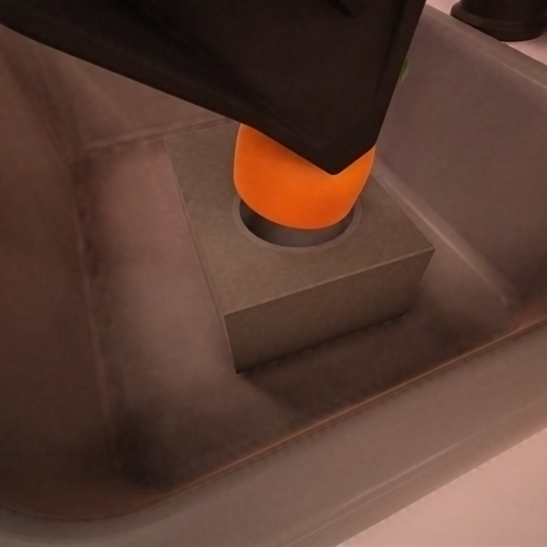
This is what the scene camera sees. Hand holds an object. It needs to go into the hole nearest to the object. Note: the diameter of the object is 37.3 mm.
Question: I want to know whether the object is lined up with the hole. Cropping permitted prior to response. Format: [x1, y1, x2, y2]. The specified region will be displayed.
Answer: [190, 120, 410, 340]
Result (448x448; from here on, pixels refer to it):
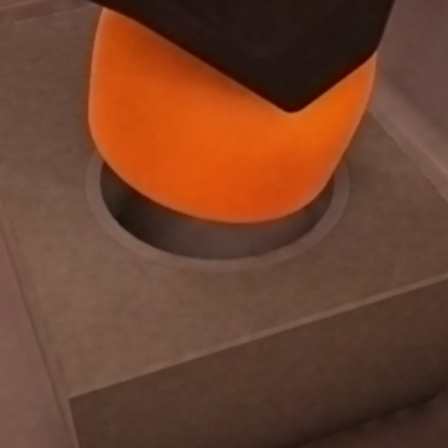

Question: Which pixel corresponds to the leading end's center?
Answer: x=213, y=128

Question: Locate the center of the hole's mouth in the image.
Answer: x=216, y=173

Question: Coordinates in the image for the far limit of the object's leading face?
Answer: x=218, y=48

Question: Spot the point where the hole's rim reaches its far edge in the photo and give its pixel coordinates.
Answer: x=218, y=101

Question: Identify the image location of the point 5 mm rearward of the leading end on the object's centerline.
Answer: x=221, y=101

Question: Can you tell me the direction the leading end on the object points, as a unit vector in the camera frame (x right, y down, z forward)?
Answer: [-0.17, 0.55, 0.82]

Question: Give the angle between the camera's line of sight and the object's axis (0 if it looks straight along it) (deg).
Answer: 49°

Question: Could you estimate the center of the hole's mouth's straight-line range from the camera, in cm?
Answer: 12.8 cm

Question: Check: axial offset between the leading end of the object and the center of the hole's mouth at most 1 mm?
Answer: No

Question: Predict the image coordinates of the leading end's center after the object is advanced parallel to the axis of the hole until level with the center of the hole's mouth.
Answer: x=211, y=192

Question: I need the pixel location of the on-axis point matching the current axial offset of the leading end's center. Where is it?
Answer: x=218, y=109

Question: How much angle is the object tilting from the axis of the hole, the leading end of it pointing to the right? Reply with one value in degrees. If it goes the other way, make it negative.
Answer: -11

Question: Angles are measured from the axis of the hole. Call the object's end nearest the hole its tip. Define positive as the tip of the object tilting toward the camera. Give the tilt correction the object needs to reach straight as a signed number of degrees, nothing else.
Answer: 4

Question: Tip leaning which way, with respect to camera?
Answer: Away from the camera.

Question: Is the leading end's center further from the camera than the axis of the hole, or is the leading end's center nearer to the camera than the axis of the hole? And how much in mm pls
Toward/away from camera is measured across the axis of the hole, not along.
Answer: Nearer, 4.4 mm

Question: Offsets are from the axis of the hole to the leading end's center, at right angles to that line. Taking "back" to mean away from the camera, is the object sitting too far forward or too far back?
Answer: too far forward
